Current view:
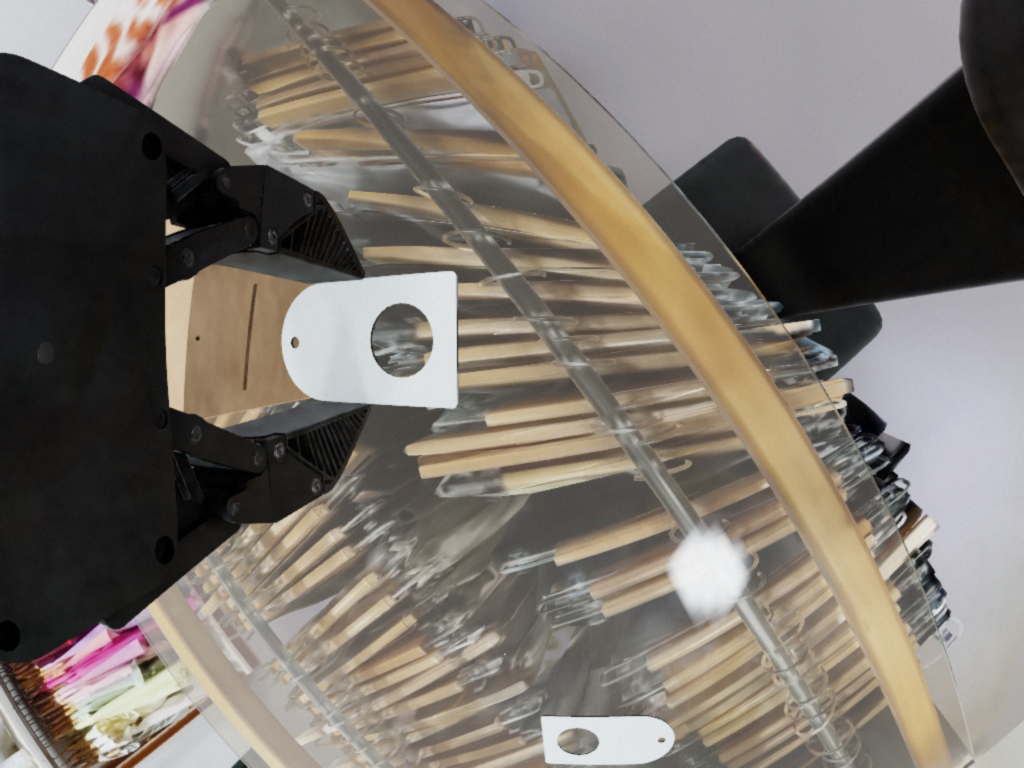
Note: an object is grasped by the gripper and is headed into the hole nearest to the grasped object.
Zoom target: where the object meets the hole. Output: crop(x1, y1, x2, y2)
crop(170, 160, 500, 490)
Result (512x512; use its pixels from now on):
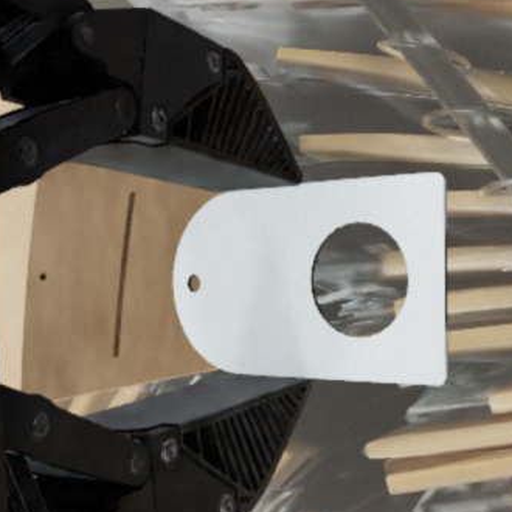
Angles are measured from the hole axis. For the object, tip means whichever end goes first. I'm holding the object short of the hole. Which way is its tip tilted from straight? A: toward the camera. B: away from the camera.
B
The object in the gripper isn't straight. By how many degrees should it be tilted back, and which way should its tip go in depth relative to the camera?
8°, tip toward the camera
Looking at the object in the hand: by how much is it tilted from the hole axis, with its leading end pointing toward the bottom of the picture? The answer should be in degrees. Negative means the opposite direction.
+8
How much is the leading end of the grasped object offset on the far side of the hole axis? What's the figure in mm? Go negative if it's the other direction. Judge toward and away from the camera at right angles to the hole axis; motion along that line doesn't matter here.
0
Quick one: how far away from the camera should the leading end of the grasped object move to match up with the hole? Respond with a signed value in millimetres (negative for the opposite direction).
0
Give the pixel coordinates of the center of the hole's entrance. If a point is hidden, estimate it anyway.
[122, 275]
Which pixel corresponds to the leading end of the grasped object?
[174, 283]
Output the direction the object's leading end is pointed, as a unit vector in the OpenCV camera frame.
[-0.95, -0.03, 0.32]
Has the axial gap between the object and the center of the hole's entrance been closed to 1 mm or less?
no
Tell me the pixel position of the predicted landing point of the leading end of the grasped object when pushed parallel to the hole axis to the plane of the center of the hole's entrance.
[122, 274]
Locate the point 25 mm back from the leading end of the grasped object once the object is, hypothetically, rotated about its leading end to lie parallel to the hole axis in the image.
[242, 296]
